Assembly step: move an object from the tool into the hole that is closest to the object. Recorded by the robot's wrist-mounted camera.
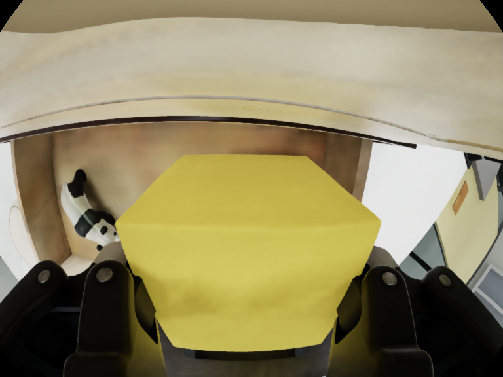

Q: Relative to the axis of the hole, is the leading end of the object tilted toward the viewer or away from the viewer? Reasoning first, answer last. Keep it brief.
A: If it were straight, the object would be seen about 21° from end-on
It's seen about 37° from end-on
Its rear end leans 37 - 21 = 16° away from the viewer, so its leading end points toward the viewer
So: Toward
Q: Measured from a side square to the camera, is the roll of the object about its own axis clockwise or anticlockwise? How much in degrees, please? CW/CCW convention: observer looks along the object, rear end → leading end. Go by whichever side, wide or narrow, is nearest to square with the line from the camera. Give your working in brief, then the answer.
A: Across its leading end, its midline runs from [185, 293] to [305, 292]
Square to the camera, that would run from [185, 292] to [305, 293]
So it's rolled about 2° anticlockwise
So: Anticlockwise, 2°
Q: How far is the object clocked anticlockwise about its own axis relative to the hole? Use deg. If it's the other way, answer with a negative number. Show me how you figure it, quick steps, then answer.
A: Across its leading end, its midline runs from [185, 293] to [305, 292]
Matched to the hole, that would run from [185, 293] to [305, 292]
So it's rolled about 0°
So: 0
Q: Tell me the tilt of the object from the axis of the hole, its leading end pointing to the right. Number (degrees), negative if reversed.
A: 3
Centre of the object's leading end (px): [245, 295]
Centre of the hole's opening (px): [245, 303]
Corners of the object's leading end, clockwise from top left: [195, 254], [293, 254], [321, 345], [173, 348]
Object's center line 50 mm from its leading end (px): [246, 204]
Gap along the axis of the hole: 12.0 mm
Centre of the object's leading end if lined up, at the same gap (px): [246, 296]
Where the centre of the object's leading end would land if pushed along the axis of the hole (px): [244, 303]
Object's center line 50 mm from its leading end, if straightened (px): [251, 232]
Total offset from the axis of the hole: 0.5 mm
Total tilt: 16°
